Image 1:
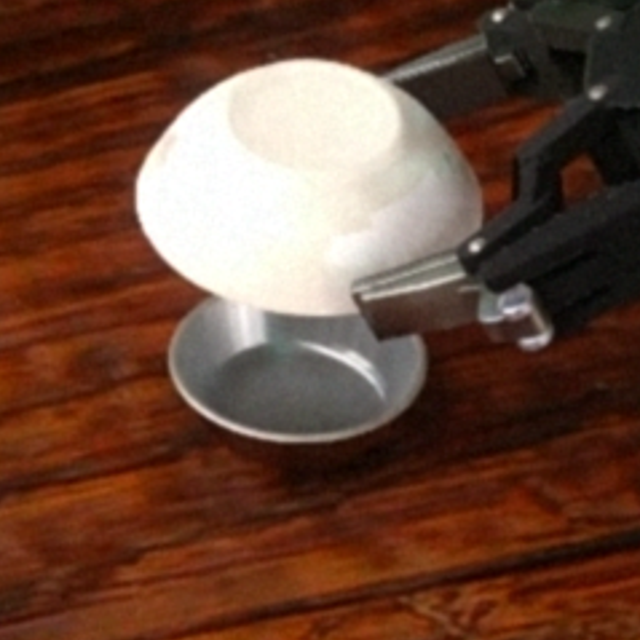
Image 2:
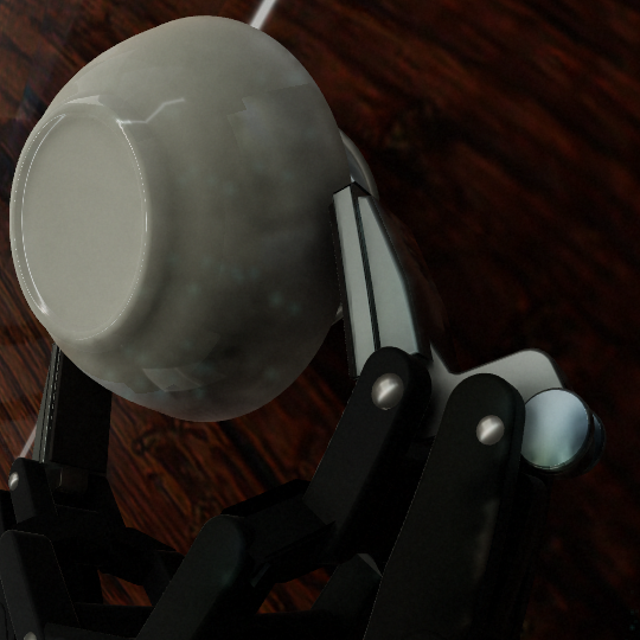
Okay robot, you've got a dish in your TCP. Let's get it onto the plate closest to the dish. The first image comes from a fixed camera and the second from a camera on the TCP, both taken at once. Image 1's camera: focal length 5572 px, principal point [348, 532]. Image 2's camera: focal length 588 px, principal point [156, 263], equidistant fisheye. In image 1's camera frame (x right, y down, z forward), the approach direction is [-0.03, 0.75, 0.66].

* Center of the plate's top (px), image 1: [298, 356]
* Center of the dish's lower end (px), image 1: [309, 202]
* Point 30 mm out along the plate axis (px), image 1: [301, 276]
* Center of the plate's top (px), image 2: [271, 224]
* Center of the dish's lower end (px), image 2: [175, 219]
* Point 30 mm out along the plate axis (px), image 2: [214, 223]
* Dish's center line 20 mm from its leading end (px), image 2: [113, 221]
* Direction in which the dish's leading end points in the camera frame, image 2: [0.72, -0.06, 0.69]
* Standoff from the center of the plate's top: 52.9 mm
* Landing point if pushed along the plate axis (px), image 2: [285, 221]
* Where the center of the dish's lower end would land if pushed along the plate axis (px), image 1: [304, 345]
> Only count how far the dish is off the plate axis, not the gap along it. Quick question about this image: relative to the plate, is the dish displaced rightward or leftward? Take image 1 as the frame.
It's displaced rightward.
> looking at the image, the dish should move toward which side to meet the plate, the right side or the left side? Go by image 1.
the left side
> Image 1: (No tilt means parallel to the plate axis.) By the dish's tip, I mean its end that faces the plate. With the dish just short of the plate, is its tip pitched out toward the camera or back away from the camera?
Back away from the camera
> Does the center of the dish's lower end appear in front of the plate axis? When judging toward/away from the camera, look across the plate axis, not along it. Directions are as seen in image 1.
No
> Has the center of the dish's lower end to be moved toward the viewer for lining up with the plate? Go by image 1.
Yes
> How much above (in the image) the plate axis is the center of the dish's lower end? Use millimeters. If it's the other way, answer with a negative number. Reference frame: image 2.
1.0
